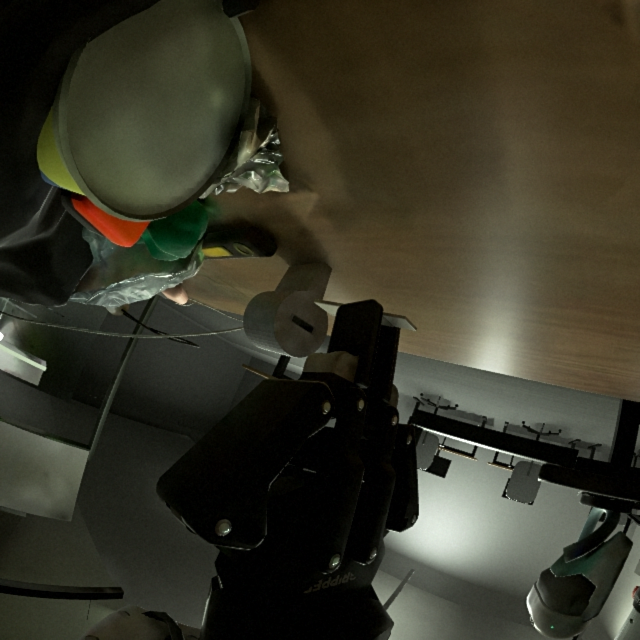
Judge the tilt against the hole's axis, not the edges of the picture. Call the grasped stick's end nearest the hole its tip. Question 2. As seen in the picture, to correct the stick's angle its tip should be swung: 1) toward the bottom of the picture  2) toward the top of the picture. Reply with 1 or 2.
1
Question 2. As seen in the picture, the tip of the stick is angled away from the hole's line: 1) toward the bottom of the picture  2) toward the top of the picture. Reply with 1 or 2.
2
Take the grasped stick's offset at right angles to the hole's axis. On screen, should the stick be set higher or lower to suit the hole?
lower
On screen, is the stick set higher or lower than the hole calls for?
higher
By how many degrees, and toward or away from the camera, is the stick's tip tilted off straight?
1.6 degrees, toward the camera.
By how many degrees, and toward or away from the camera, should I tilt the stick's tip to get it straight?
1.6 degrees, away from the camera.
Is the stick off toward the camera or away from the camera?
toward the camera
